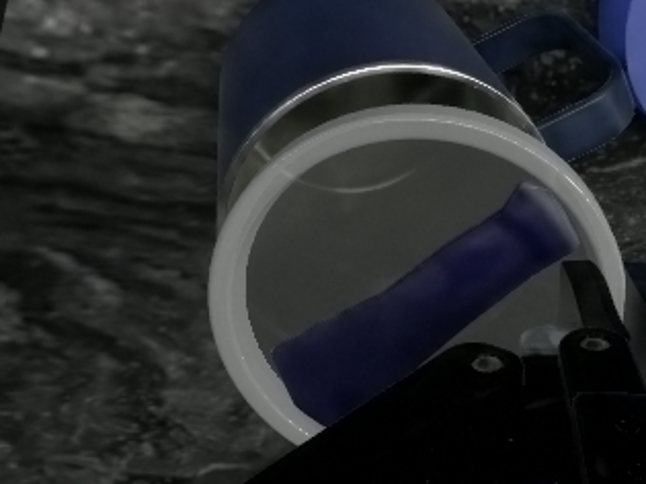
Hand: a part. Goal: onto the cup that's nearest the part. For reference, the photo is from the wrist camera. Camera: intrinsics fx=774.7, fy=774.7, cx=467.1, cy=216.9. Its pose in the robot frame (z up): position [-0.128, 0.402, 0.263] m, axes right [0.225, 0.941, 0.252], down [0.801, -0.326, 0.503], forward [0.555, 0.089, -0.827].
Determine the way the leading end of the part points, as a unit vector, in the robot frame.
[0.20, 0.20, -0.96]

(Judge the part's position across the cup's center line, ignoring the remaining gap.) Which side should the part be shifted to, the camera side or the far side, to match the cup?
The camera side, 1.2 mm.

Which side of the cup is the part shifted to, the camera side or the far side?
The far side, 1.2 mm.

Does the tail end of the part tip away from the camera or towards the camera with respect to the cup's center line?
Towards

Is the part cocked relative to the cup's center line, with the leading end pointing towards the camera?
No

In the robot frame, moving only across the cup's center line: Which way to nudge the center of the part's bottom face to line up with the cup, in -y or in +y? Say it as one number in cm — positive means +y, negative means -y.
0.01

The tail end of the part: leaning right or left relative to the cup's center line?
Left

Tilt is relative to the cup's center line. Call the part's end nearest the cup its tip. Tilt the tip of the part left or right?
Left

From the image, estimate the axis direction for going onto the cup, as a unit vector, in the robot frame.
[0.00, 0.00, -1.00]
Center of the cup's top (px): (396, 229)
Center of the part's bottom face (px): (419, 298)
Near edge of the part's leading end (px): (364, 108)
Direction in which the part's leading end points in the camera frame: [-0.01, -0.39, 0.92]
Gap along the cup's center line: 2.84 cm
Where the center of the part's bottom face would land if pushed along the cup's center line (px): (397, 233)
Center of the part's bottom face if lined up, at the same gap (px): (419, 294)
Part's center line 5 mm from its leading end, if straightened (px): (424, 312)
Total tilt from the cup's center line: 16°
